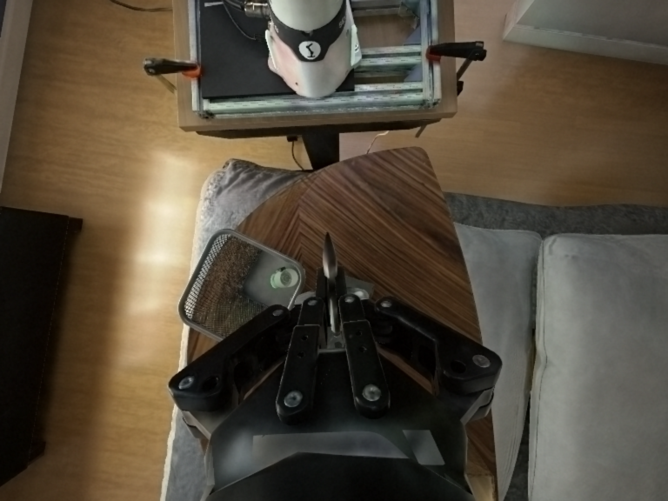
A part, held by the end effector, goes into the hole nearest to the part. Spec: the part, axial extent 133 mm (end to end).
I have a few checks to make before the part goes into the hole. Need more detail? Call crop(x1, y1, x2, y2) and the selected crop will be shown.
crop(290, 300, 390, 400)
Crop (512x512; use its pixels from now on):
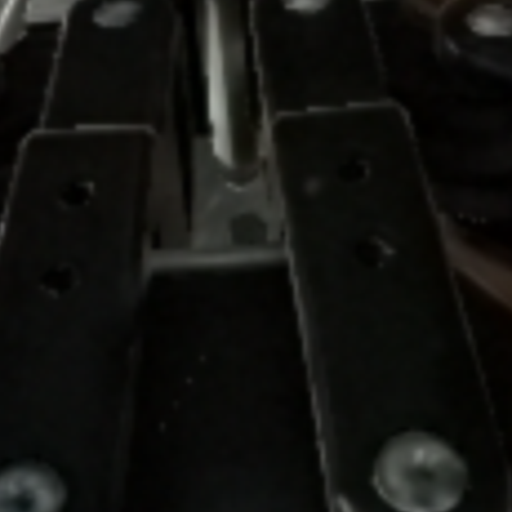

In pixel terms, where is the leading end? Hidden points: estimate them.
(241, 173)

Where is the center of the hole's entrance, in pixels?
(246, 234)

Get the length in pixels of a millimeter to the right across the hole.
4.9

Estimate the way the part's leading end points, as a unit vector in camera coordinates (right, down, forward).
[0.05, 0.65, 0.76]

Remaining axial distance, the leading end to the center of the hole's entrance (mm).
36.2 mm

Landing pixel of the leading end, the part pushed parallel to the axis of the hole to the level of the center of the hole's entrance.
(248, 248)

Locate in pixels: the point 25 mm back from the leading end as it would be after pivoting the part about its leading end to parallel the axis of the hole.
(235, 111)

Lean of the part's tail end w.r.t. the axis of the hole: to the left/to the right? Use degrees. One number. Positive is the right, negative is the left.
0

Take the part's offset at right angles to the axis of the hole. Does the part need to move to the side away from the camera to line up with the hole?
Yes
